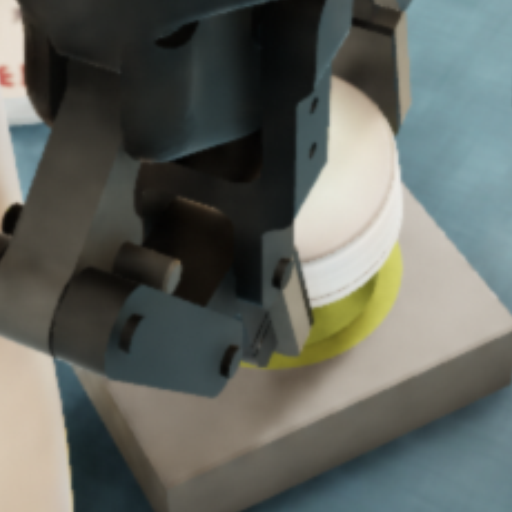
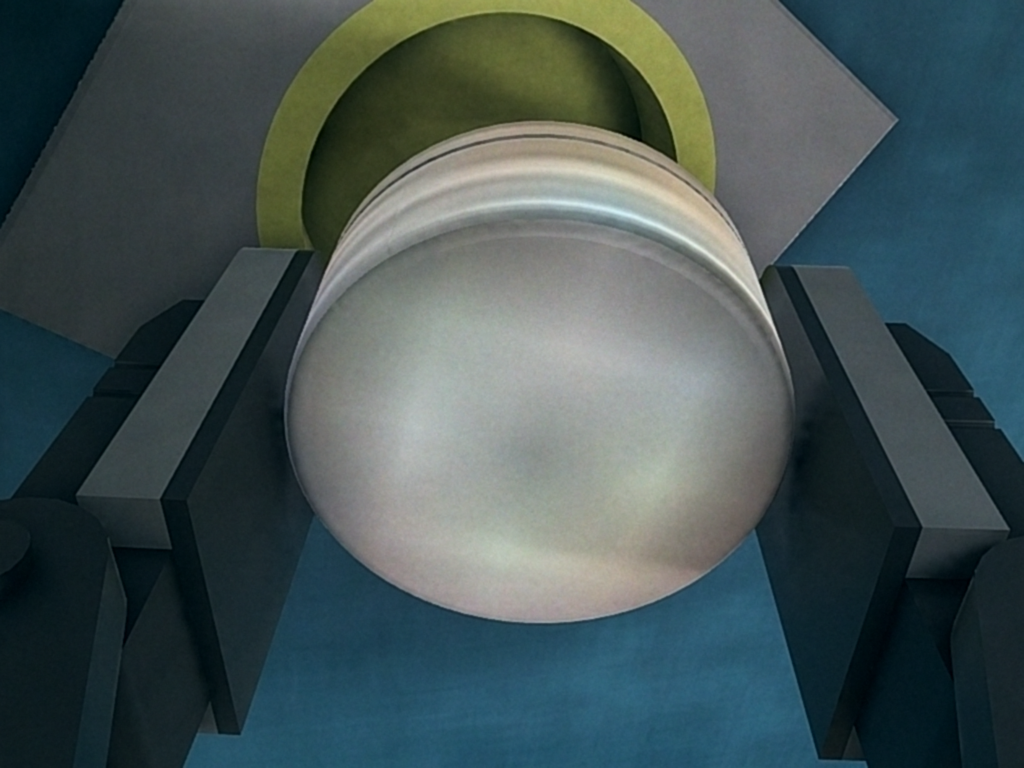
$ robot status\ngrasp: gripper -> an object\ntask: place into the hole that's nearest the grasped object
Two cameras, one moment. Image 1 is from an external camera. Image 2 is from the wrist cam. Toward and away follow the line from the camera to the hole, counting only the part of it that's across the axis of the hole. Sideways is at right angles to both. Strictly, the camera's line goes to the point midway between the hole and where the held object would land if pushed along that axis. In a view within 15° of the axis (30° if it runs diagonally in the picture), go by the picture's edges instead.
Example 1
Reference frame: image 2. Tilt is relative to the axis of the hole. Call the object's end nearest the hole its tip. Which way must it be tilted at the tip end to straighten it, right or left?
left

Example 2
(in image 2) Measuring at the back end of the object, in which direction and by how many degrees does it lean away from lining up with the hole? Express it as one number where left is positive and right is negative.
+14°

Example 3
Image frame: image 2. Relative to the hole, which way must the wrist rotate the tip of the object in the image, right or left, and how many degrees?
Left, 14 degrees

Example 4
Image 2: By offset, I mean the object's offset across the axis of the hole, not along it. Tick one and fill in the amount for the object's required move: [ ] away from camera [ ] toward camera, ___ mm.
Toward camera, 3.8 mm

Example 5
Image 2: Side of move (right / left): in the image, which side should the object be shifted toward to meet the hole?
Right
